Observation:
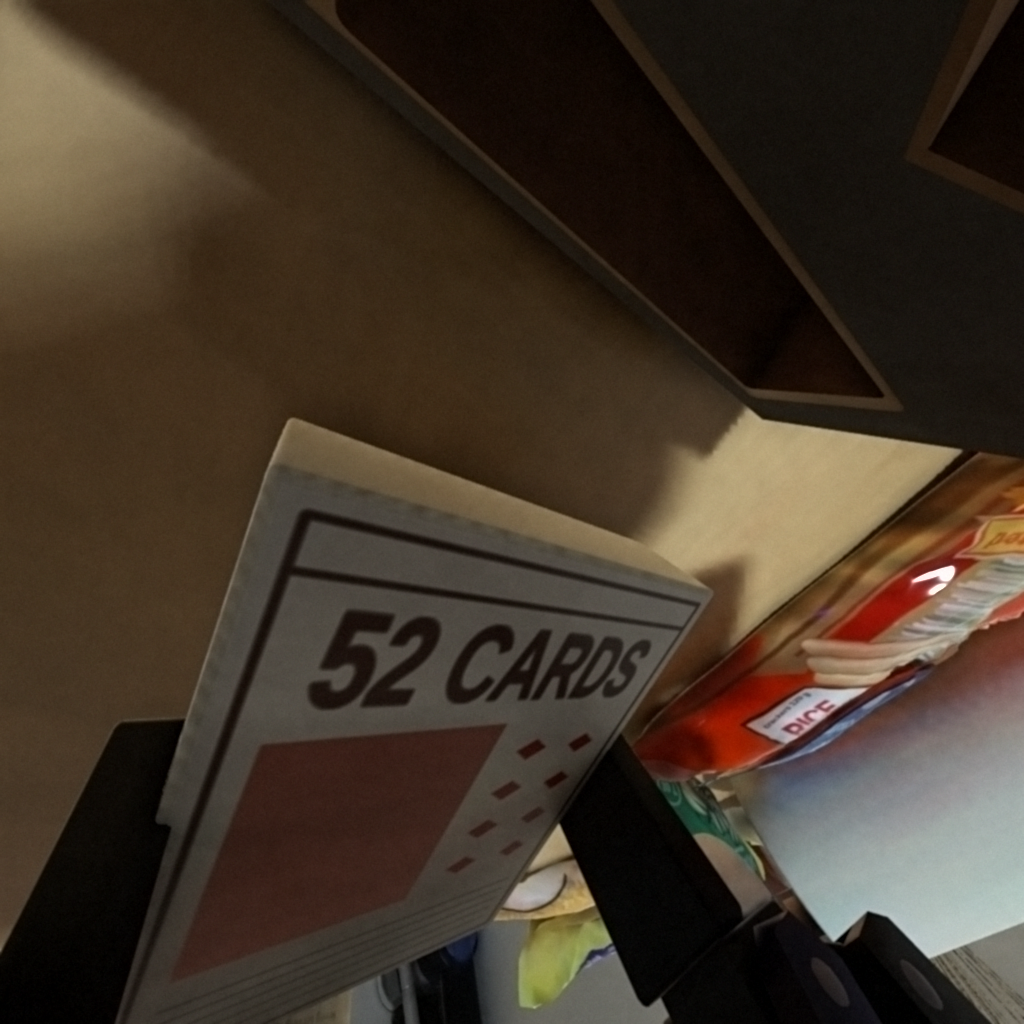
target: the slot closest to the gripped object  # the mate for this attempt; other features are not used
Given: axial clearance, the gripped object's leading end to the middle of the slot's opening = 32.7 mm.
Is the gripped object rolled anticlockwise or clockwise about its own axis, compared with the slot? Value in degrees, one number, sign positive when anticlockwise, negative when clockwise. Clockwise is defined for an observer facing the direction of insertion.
-6
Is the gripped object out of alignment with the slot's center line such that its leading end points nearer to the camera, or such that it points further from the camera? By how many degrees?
nearer, 1°
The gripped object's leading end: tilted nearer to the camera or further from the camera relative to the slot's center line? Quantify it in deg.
nearer, 1°
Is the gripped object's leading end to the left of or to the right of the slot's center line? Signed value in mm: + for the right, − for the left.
2.5
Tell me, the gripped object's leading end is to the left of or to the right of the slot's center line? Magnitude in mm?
right, 2.5 mm
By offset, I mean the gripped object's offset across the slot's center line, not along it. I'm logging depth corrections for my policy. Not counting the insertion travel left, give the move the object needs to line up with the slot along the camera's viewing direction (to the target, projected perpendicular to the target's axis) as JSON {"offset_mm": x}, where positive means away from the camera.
{"offset_mm": -6.6}
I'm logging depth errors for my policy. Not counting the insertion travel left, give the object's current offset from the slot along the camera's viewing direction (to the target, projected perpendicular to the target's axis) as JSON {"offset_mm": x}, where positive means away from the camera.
{"offset_mm": 6.6}
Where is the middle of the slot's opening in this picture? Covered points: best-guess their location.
(666, 247)
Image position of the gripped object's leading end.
(549, 522)
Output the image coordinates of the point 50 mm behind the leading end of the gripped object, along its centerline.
(413, 778)
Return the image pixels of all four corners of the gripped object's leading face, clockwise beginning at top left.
(288, 414), (640, 541), (717, 592), (268, 464)
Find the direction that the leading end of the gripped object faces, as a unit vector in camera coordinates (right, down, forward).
[0.44, -0.87, -0.21]
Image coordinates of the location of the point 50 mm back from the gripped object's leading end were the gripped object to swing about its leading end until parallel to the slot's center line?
(414, 783)
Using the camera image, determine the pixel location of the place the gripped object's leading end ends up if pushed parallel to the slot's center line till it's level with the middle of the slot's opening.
(671, 287)
